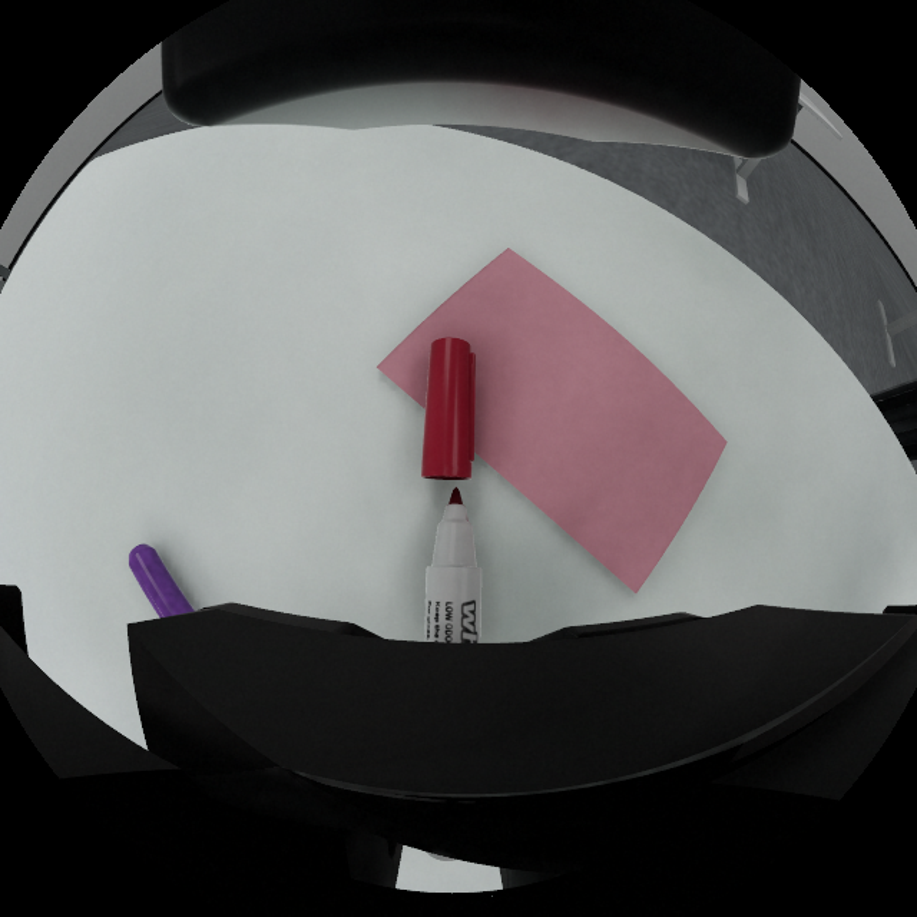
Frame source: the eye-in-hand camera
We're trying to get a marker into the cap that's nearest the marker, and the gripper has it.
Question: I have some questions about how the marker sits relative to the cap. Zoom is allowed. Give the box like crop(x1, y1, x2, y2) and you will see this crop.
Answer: crop(380, 440, 530, 590)
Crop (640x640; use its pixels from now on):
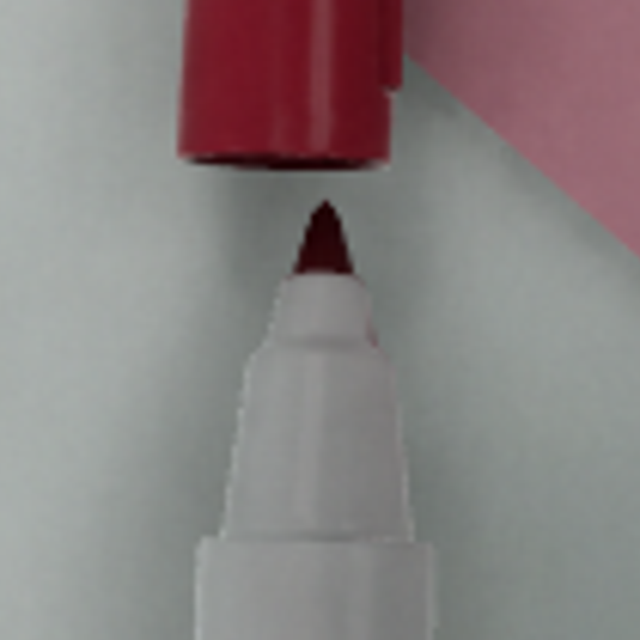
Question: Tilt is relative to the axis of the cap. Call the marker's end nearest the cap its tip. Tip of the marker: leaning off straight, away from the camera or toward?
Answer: Away
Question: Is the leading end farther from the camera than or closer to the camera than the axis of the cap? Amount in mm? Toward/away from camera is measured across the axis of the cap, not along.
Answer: Unclear from this view: somewhere between 5.0 mm closer and 19.0 mm farther. A closer look or another angle would help.
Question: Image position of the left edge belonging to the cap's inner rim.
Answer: [187, 160]
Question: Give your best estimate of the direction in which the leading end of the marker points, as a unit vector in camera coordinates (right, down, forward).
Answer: [0.02, -0.93, 0.36]
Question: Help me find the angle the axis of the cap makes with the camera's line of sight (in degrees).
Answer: 86
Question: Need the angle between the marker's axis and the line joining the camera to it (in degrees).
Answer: 74
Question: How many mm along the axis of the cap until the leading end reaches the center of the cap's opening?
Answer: 2.5 mm
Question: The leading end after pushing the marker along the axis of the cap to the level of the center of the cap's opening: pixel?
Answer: [326, 166]
